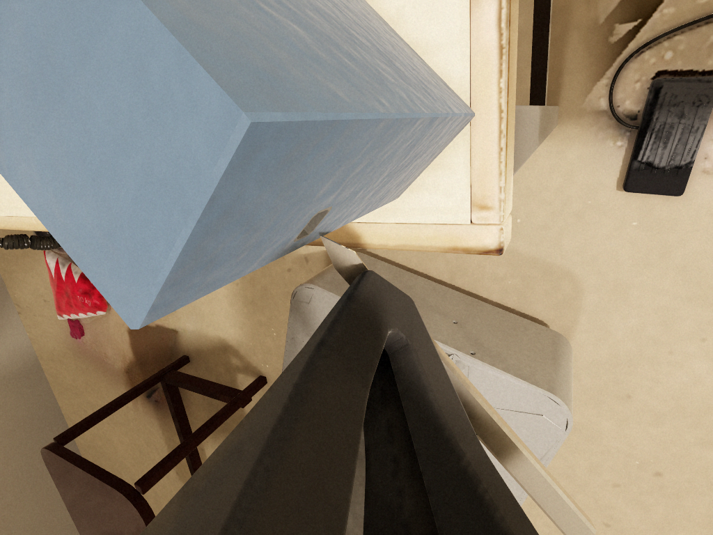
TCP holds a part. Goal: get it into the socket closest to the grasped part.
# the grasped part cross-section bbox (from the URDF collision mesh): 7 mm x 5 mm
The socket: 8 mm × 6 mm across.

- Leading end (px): [320, 234]
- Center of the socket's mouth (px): [312, 224]
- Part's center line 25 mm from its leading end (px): [392, 316]
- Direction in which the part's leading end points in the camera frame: [-0.66, -0.75, -0.10]
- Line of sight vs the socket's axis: 77°
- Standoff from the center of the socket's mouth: 1.0 mm
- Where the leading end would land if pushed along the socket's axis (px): [317, 231]
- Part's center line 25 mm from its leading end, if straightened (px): [395, 317]
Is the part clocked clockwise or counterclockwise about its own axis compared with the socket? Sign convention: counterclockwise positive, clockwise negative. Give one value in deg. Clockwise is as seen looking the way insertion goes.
-19
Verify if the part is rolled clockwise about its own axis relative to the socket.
Yes
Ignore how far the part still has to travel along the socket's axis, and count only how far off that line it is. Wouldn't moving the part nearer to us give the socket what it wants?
Yes
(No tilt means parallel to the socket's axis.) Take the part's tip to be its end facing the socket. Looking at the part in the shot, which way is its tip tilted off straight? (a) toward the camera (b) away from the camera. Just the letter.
a
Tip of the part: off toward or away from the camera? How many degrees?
Toward, 10°
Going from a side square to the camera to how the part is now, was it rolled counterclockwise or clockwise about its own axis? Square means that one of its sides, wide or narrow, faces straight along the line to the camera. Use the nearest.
Counterclockwise
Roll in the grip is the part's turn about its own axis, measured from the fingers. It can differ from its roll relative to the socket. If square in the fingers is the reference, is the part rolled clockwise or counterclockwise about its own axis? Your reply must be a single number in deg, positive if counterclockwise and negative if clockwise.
-20
